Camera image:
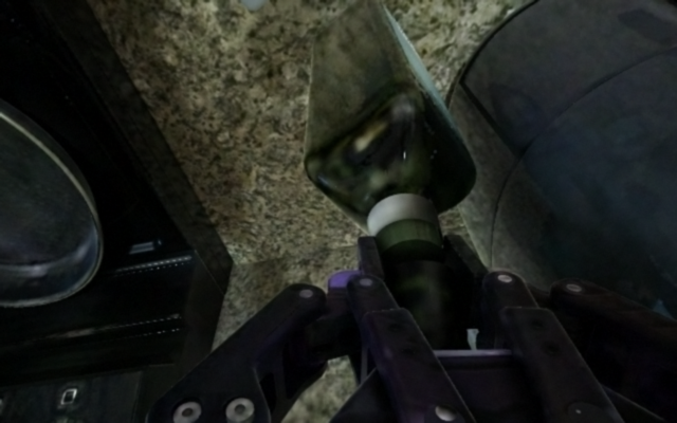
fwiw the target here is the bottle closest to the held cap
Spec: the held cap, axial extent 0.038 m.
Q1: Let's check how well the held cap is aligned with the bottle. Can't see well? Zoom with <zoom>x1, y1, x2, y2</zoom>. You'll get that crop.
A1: <zoom>360, 210, 500, 350</zoom>
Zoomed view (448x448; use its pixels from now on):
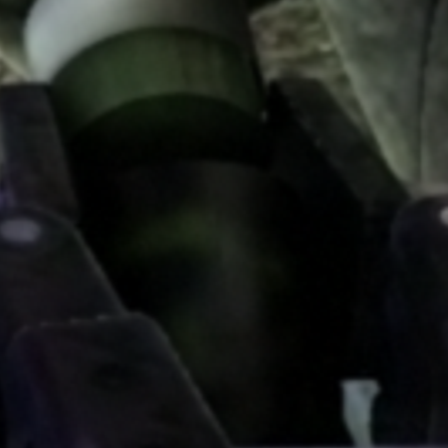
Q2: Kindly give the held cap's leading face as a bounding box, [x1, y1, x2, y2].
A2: [48, 160, 303, 282]
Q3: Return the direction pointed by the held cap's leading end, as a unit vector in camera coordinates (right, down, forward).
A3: [-0.02, -0.79, 0.61]
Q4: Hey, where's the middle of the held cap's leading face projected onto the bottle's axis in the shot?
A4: (176, 226)
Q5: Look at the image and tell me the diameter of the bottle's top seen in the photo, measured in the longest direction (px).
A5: 220 px
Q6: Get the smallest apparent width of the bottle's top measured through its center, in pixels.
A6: 147 px
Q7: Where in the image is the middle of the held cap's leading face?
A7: (175, 226)
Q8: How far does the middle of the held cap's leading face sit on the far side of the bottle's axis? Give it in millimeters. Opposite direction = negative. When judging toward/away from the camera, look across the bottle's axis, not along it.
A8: 0
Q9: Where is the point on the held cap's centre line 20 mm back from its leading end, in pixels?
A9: (199, 388)
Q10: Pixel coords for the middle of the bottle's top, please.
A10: (164, 171)
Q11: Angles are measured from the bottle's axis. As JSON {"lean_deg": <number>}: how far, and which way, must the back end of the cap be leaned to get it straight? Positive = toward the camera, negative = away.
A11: {"lean_deg": 12}
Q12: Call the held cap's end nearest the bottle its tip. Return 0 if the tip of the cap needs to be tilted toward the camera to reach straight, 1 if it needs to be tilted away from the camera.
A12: 1
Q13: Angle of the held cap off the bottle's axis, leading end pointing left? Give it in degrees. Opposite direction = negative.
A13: -3
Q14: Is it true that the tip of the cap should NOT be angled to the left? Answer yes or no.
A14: no
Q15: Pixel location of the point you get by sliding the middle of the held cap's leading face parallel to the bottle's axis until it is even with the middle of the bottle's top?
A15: (163, 170)
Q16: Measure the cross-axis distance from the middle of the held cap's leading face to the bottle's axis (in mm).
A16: 0 mm
